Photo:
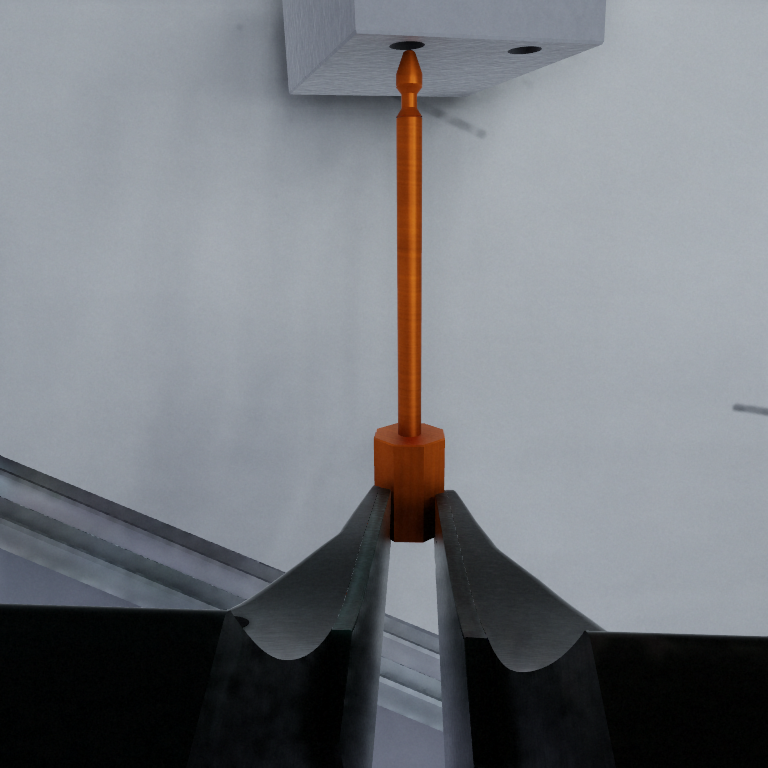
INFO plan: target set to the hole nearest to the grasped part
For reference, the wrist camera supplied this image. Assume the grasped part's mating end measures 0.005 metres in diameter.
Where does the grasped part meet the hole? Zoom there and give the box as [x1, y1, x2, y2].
[330, 0, 600, 270]
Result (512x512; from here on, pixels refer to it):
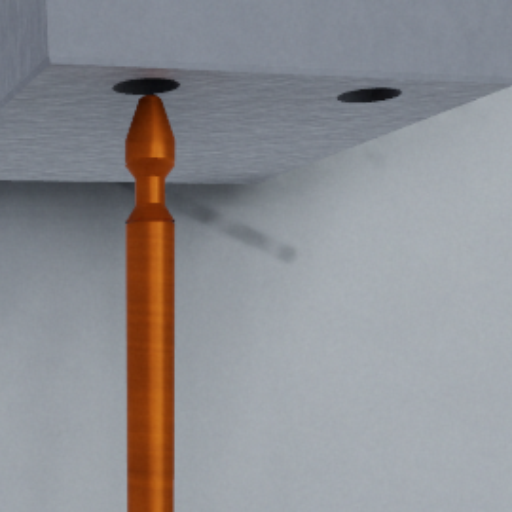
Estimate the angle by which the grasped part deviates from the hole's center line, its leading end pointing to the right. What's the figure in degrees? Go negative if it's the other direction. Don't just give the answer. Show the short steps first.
Leading end at [150, 96]
30 mm back along its center line: [150, 411]
If it were straight, that would be at [158, 411]
The difference has a component of 7.6 px to the left
At about 9.58 px/mm, that's 7.6 / 9.58 = 0.8 mm
Its back end leans asin(0.8 / 30) = 2° that way, so its leading end points to the right
Final answer: 2
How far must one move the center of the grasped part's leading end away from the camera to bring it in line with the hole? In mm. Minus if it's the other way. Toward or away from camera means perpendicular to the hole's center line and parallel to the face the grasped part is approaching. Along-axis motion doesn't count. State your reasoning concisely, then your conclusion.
Leading end at [150, 96], hole at [146, 86]
Gap along the axis ≈ 1.6 mm
Pushed straight in, it lands at [149, 78]
Its miss has a component of 7.6 px nearer to the camera
Scale that way ≈ 2.44 px/mm
Offset = 7.6 / 2.44 = 3.1 mm
Final answer: 3.1
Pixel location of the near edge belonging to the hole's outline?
[145, 78]
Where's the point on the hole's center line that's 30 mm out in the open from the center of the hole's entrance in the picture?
[154, 396]
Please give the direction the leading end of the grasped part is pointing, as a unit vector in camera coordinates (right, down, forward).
[-0.01, -0.97, -0.25]
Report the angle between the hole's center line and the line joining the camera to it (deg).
78
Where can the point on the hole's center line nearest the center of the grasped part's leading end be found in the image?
[146, 103]
